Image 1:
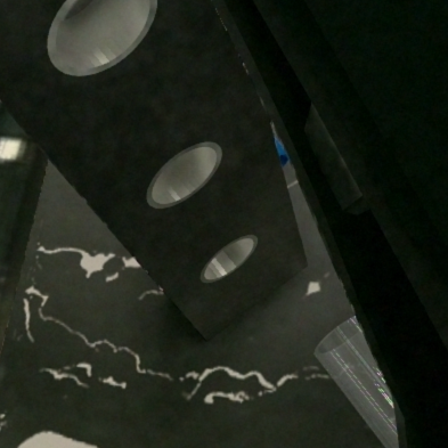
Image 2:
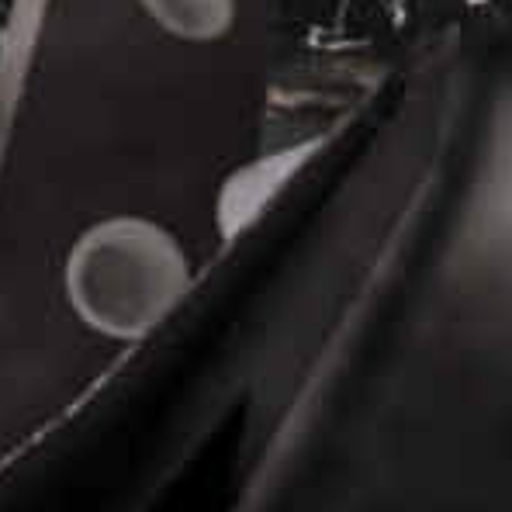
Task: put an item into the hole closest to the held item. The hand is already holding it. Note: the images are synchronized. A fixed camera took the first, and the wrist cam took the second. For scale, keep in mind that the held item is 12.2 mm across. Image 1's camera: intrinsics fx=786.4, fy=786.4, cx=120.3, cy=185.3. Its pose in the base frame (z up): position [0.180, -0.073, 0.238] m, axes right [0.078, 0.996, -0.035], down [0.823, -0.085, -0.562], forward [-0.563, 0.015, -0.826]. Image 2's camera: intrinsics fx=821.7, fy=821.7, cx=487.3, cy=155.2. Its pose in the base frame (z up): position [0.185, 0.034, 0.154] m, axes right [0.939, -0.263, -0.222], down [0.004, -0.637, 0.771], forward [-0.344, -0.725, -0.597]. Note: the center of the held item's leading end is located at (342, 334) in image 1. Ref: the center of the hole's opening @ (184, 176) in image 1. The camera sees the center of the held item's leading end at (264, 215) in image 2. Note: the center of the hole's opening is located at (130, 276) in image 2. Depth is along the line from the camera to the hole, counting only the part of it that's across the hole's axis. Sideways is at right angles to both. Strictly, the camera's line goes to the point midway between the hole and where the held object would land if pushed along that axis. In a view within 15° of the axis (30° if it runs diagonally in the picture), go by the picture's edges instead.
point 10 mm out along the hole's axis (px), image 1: (212, 210)
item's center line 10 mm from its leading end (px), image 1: (379, 381)
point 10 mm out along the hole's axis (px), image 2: (159, 263)
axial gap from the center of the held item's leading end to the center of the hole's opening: 4.53 cm
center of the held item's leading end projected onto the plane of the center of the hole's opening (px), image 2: (105, 286)
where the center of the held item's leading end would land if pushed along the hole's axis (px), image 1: (195, 161)
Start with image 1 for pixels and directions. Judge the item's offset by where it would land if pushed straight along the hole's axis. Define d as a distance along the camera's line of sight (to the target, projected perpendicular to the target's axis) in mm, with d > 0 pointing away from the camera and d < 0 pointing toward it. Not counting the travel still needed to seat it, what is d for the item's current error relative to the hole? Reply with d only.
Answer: -2.0
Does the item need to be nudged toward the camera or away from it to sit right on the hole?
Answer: Away from it
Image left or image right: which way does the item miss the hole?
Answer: Image right
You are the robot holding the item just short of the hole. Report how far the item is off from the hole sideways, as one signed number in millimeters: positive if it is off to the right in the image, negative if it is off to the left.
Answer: +3.6 mm
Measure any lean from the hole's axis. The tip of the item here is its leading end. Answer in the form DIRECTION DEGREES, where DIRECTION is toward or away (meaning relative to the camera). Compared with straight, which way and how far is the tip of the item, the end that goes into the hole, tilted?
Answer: away 3
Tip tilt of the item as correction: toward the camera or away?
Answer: As correction, the tip should be tilted 3° toward the camera.
